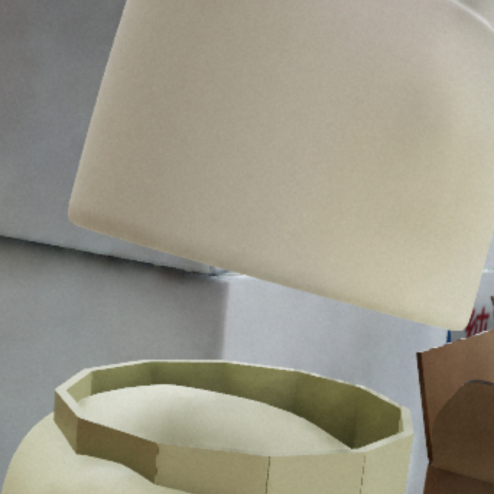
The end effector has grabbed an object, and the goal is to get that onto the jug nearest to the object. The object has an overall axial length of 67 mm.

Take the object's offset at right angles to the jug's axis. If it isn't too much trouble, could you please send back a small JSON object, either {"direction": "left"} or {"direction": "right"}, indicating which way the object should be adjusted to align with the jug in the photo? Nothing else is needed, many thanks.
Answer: {"direction": "left"}

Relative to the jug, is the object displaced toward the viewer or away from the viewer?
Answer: Away from the viewer

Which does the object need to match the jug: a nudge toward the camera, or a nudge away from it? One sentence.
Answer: It needs a nudge toward the camera.

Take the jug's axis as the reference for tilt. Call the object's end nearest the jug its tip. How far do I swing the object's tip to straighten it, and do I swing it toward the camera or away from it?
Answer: 7°, away from the camera

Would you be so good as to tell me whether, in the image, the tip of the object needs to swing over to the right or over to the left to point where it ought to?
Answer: It needs to swing 9° over to the right.
